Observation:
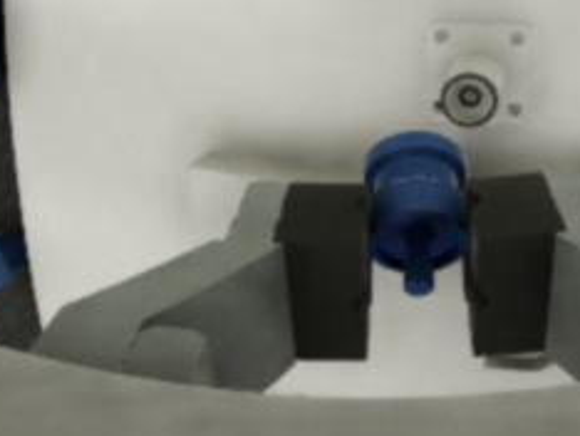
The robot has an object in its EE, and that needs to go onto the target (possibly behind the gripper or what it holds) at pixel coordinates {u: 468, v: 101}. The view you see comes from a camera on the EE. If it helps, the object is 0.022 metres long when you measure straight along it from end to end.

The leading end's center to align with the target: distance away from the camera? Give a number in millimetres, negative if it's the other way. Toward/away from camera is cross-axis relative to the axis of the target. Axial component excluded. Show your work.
Leading end at (414, 165), target at (468, 101)
Gap along the axis ≈ 4.6 mm
Pushed straight on, it lands at (420, 153)
Its miss has a component of 66.2 px away from the camera
Scale that way ≈ 6.29 px/mm
Offset = 66.2 / 6.29 = 10.5 mm
Answer: -10.5

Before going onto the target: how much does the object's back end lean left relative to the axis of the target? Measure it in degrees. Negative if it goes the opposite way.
-18

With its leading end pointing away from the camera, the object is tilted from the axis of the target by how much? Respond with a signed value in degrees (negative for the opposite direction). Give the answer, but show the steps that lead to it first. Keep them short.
Leading end at (414, 165)
20 mm back along its center line: (418, 275)
If it were straight, that would be at (383, 229)
The difference has a component of 38.9 px away from the camera
At about 6.91 px/mm, that's 38.9 / 6.91 = 5.6 mm
Its back end leans asin(5.6 / 20) = 16° that way, so its leading end points toward the camera
Answer: -16
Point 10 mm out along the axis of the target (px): (461, 124)
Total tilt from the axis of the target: 25 degrees
